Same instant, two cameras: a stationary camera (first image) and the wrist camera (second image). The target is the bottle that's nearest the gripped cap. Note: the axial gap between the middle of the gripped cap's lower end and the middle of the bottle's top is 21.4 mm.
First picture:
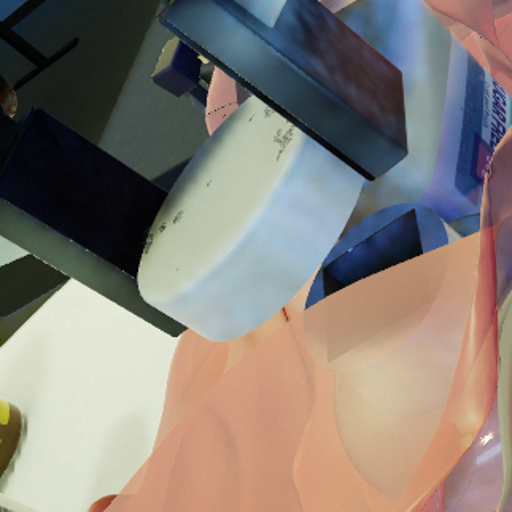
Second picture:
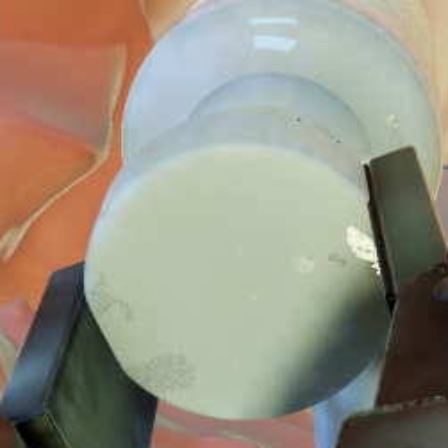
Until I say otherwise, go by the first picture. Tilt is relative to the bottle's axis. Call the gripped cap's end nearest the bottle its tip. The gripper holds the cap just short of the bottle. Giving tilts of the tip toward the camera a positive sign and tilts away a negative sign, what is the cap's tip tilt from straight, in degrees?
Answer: +7°
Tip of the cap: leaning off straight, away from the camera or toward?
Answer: Toward
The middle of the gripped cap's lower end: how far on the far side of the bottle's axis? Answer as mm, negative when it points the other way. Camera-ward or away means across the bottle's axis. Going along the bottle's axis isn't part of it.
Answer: 0
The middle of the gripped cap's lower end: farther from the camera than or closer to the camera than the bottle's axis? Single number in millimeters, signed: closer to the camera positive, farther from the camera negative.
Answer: 0
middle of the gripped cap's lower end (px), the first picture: (277,223)
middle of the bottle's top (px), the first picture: (372,282)
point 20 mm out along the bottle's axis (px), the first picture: (289,219)
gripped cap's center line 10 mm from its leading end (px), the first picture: (226,187)
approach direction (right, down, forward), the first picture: [0.64, 0.57, 0.52]
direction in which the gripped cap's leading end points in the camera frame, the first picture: [0.71, 0.57, 0.41]
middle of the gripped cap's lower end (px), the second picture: (245,252)
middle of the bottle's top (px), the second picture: (262,204)
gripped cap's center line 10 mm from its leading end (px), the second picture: (242,287)
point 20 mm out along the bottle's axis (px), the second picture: (243,258)
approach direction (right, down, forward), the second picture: [0.10, -0.41, 0.91]
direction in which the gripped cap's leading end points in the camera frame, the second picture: [-0.02, -0.45, 0.89]
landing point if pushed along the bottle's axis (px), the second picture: (265,194)
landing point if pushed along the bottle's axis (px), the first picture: (368,291)
